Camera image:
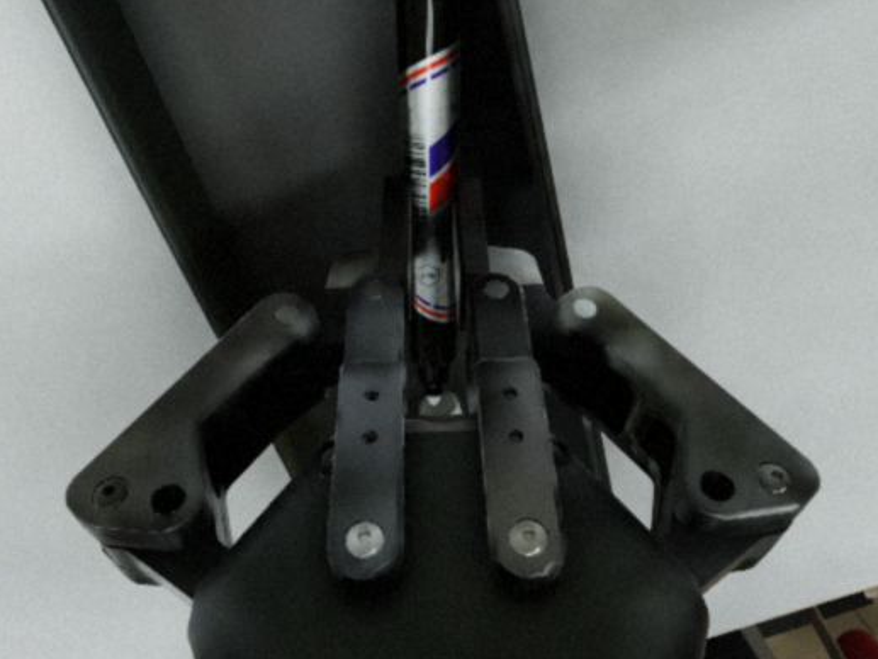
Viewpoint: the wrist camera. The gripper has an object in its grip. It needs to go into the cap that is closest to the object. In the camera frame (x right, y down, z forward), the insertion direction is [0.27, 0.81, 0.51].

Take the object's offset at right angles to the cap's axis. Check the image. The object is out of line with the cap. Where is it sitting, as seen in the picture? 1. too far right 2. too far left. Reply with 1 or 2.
2
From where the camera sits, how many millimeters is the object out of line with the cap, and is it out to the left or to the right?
1.2 mm, to the left
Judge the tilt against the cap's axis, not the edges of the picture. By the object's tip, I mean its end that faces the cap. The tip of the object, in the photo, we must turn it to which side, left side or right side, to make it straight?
right
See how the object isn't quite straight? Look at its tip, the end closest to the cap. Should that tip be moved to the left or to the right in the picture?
Right
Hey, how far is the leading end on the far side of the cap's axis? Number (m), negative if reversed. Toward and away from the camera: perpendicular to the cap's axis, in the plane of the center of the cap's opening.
-0.0049
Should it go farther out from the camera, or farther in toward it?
Farther out from the camera, 4.9 mm.
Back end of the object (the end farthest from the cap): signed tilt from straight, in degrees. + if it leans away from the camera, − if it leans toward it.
-3°
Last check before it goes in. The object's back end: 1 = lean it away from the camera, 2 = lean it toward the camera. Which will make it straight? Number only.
1
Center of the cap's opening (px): (437,404)
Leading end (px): (433,404)
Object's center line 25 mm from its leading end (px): (432,342)
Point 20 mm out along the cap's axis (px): (421,358)
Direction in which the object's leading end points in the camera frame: [0.02, 0.84, 0.54]
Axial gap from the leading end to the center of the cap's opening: 0.0047 m
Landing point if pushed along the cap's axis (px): (437,414)
